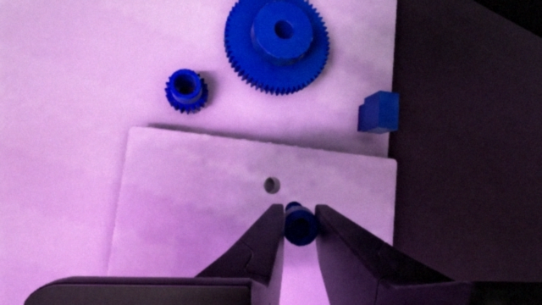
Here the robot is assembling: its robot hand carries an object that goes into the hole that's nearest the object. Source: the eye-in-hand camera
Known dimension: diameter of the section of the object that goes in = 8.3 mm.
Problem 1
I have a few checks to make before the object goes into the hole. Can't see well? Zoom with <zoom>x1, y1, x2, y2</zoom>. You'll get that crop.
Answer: <zoom>260, 140, 380, 260</zoom>
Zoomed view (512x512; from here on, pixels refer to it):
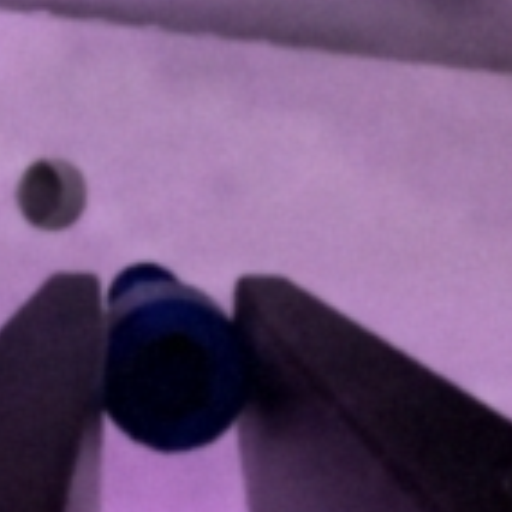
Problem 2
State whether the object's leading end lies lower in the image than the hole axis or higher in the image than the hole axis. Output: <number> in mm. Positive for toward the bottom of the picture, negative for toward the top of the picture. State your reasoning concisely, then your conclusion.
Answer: Leading end at (145, 301), hole at (52, 193)
Gap along the axis ≈ 27.4 mm
Pushed straight in, it lands at (82, 276)
Its miss has a component of 83.4 px toward the bottom of the picture
Scale that way ≈ 7.99 px/mm
Offset = 83.4 / 7.99 = 10.4 mm
Final answer: 10.4
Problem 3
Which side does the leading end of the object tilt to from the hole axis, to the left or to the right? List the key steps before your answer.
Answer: Leading end at (145, 301)
20 mm back along its center line: (162, 348)
If it were straight, that would be at (210, 326)
The difference has a component of 46.2 px to the left
At about 10.72 px/mm, that's 46.2 / 10.72 = 4.3 mm
Its tail end leans asin(4.3 / 20) = 12° that way, so its leading end points to the right
Final answer: right
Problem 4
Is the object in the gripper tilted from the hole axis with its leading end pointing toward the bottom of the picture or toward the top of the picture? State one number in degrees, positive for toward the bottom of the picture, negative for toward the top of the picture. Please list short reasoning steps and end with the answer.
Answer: Leading end at (145, 301)
20 mm back along its center line: (162, 348)
If it were straight, that would be at (210, 326)
The difference has a component of 22.2 px toward the bottom of the picture
At about 11.42 px/mm, that's 22.2 / 11.42 = 1.9 mm
Its tail end leans asin(1.9 / 20) = 5° that way, so its leading end points toward the top of the picture
Final answer: -5
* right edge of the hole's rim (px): (87, 193)
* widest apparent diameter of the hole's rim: 72 px
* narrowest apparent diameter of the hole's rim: 69 px
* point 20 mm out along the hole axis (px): (92, 198)
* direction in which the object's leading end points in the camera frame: [0.00, -0.01, 1.00]
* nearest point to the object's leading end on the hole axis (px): (109, 201)
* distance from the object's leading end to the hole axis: 11.1 mm
